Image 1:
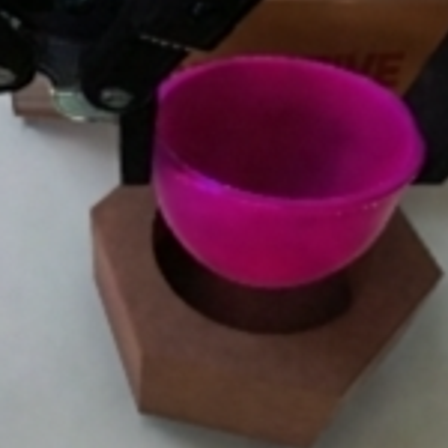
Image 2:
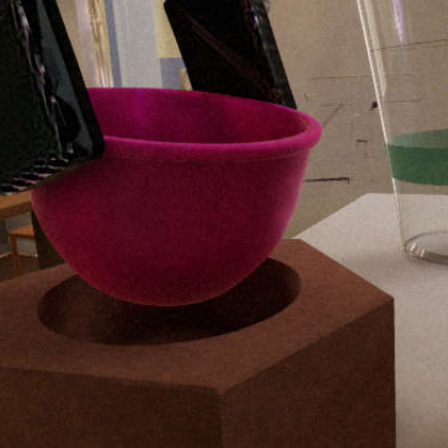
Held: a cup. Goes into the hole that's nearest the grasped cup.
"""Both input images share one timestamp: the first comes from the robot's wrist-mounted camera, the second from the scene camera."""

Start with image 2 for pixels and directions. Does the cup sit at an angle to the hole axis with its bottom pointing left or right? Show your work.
Bottom at (158, 269)
30 mm back along its center line: (167, 133)
If it were straight, that would be at (143, 130)
The difference has a component of 23.4 px right
At about 4.94 px/mm, that's 23.4 / 4.94 = 4.7 mm
Its tail end leans asin(4.7 / 30) = 9° that way, so its bottom points left
So: left

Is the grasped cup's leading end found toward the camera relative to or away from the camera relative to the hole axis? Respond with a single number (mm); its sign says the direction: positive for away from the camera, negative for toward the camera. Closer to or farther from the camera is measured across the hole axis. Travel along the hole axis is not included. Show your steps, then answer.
Image 2: bottom at (158, 269), hole at (168, 287)
Image 1: bottom at (259, 240), hole at (260, 238)
Let g be the gap along the axis, d the offset away from image 2's camera, and s the offset to the right in image 2
s ≈ -1.7 mm
In image 2 it looks 4.3 mm out along the axis: 0.94 g + 0.33 d = 4.3
In image 1 it looks -0.5 mm out along the axis: 0.61 g - 0.68 d + 0.41 s = -0.5
Solving: g = 3.6 mm, d = 2.9 mm
So: 2.9

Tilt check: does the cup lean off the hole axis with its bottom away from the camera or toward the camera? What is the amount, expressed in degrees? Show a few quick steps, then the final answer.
If it were straight, the cup would be seen about 73° from end-on
It's seen about 64° from end-on
Its tail end leans 73 - 64 = 9° toward the camera, so its bottom points away from the camera
So: away, 9 deg

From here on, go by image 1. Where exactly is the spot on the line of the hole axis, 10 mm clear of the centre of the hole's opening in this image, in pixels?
(267, 214)

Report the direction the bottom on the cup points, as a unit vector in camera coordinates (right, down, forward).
[0.01, 0.74, 0.67]

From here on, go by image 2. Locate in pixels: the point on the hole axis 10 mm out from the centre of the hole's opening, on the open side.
(163, 243)

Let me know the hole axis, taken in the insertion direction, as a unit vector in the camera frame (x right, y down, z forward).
[0.10, 0.97, 0.23]

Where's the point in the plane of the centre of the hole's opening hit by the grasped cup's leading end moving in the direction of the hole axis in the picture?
(160, 284)

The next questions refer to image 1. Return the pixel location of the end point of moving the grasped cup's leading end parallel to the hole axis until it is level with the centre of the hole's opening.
(257, 248)

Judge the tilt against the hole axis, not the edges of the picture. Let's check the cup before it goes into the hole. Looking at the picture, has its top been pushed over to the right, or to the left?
Left
